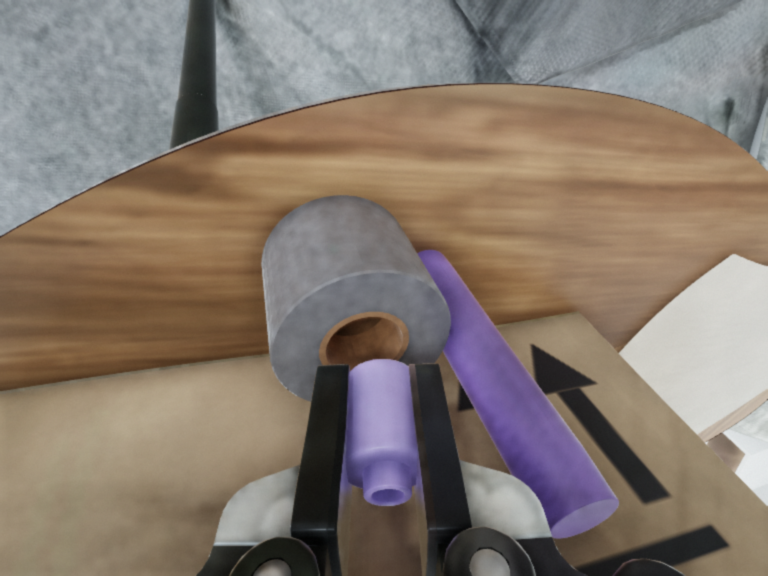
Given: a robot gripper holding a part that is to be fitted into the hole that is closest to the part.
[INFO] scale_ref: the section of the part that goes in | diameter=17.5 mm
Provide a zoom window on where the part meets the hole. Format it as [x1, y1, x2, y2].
[240, 160, 550, 470]
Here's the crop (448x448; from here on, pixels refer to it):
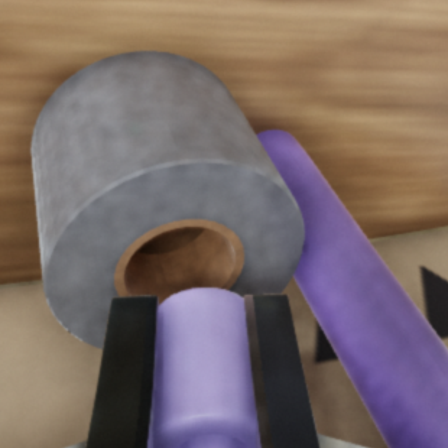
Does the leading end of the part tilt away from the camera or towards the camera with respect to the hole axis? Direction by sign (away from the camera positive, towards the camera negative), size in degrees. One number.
-1
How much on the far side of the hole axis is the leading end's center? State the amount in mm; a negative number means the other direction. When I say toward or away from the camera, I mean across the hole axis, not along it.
-5.6
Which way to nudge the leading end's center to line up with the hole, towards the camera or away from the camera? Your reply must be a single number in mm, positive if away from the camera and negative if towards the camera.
5.6
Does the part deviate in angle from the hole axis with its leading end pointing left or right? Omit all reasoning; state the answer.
right
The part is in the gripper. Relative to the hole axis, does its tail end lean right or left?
left
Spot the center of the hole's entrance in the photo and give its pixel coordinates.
(180, 270)
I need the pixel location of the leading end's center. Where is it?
(204, 317)
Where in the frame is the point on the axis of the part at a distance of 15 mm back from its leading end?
(207, 406)
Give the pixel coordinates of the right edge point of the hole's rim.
(234, 251)
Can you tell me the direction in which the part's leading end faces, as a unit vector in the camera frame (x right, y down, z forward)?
[-0.03, -0.67, 0.74]
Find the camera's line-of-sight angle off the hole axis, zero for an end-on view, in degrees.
47
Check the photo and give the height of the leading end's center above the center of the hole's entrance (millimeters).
16.2
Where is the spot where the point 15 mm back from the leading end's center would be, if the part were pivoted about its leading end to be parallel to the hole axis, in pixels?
(232, 399)
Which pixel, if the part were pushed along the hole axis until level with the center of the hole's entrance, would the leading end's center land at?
(180, 247)
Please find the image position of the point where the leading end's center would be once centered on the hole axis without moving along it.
(204, 340)
